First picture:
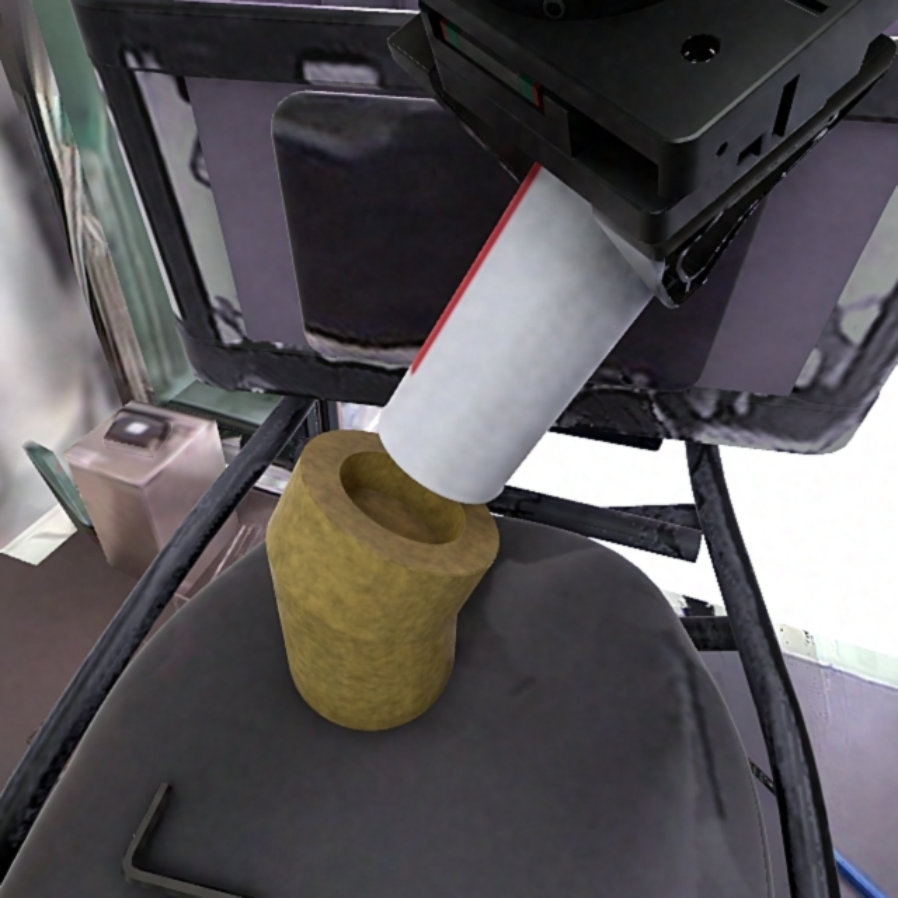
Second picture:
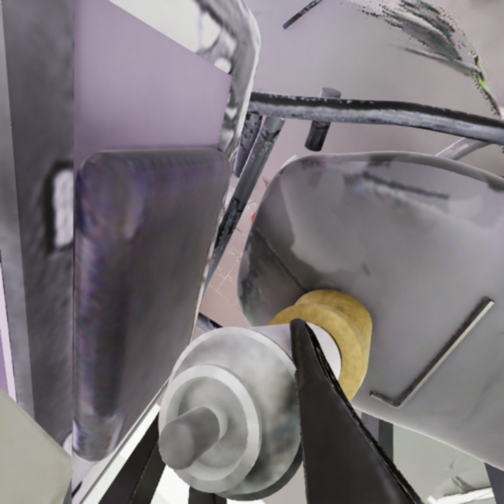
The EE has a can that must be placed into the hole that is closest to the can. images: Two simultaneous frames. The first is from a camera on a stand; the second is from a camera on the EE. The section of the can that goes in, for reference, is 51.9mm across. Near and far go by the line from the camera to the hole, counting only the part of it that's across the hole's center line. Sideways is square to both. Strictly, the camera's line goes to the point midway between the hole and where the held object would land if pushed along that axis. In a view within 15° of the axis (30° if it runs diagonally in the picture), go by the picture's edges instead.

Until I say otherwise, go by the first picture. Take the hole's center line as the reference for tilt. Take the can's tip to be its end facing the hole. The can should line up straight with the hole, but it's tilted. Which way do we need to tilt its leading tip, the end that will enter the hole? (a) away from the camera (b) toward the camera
b

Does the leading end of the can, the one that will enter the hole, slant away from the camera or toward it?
away

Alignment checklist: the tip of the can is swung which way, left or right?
left

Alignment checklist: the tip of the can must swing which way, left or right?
right

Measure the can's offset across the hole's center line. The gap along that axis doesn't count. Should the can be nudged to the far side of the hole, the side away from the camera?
Yes

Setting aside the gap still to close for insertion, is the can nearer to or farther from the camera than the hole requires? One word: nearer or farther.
nearer

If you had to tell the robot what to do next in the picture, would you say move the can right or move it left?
I'd say move it left.

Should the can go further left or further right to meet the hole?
left
